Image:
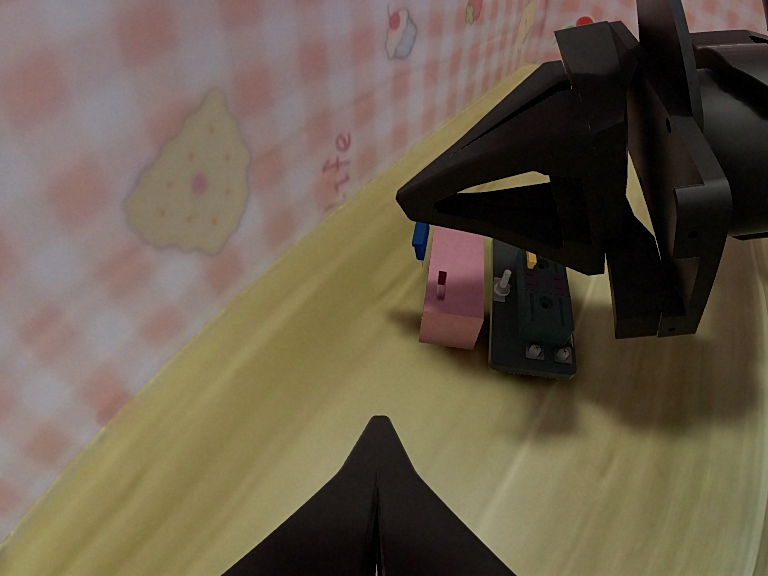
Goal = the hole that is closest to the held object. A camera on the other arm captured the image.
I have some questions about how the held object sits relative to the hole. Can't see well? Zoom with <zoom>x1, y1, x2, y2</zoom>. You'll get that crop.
<zoom>320, 190, 470, 340</zoom>
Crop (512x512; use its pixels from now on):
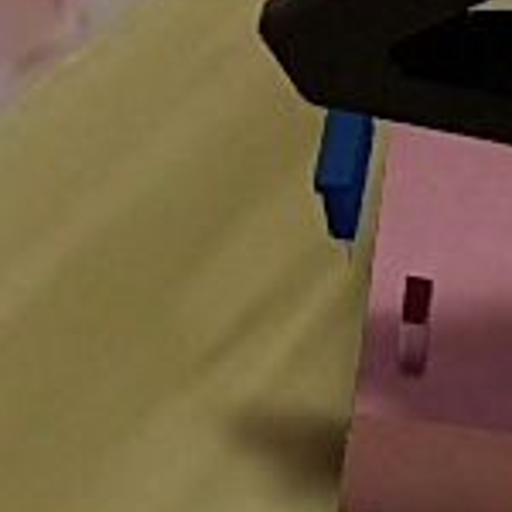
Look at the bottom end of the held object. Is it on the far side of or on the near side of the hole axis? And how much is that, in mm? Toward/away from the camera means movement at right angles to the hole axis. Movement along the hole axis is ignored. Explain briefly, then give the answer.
Lower end at x=359, y=219, hole at x=415, y=324
Gap along the axis ≈ 27.3 mm
Pushed straight in, it lands at x=342, y=354
Its miss has a component of 41.5 px to the near side
Scale that way ≈ 5.33 px/mm
Offset = 41.5 / 5.33 = 7.8 mm
Answer: near side, 7.8 mm
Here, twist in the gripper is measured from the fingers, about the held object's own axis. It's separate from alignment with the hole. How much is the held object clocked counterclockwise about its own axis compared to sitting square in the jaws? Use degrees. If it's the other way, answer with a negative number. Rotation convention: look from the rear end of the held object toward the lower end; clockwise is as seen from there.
0
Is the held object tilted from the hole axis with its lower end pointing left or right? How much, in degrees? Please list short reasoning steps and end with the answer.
Lower end at x=359, y=219
10 mm back along its center line: x=350, y=168
If it were straight, that would be at x=366, y=162
The difference has a component of 14.6 px left
At about 8.25 px/mm, that's 14.6 / 8.25 = 1.8 mm
Its rear end leans asin(1.8 / 10) = 10° that way, so its lower end points right
Answer: right, 10 degrees
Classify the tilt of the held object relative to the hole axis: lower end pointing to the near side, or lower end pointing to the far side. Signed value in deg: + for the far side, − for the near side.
8
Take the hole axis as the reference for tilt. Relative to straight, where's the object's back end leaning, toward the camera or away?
It's leaning toward the camera.
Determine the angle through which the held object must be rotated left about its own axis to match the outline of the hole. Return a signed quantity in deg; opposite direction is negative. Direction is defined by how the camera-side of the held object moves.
-2
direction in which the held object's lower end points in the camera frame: [0.19, 0.55, 0.81]
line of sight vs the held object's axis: 39 degrees
